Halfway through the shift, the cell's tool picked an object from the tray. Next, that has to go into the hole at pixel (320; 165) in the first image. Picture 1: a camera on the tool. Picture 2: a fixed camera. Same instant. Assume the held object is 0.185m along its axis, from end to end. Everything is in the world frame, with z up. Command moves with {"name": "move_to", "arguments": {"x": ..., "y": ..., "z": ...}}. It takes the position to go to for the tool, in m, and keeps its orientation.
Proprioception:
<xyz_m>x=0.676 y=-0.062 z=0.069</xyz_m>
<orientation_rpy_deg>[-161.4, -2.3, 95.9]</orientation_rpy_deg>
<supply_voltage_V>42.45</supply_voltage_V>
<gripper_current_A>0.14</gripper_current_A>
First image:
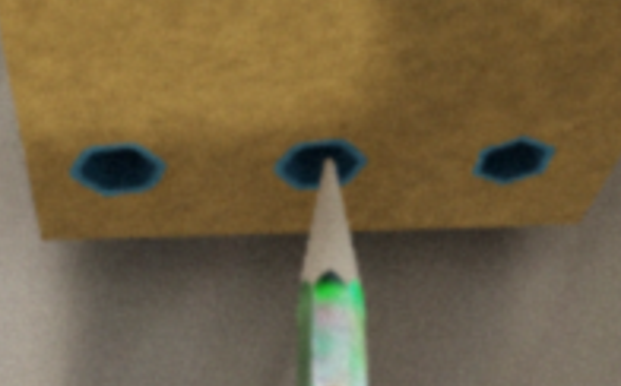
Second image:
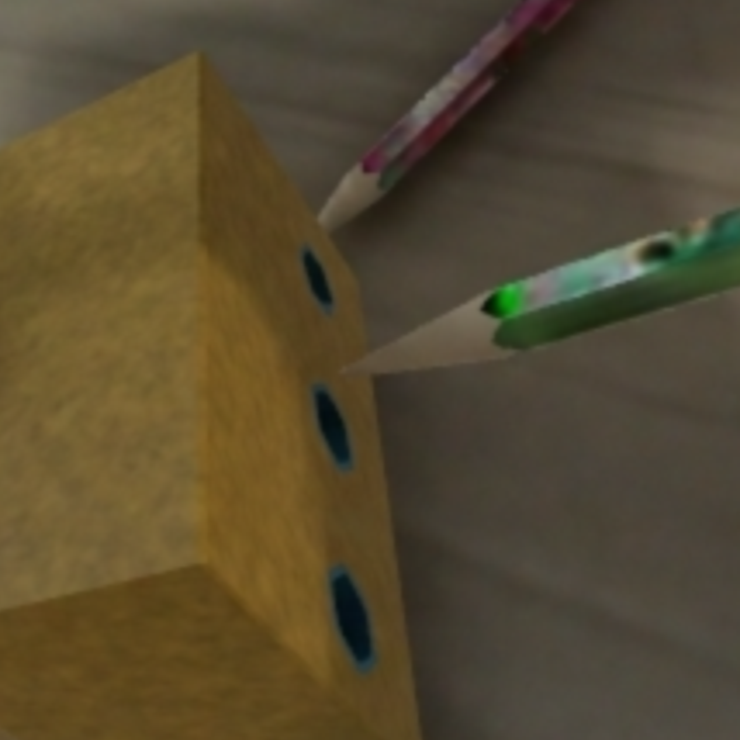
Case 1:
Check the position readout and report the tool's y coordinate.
-0.062
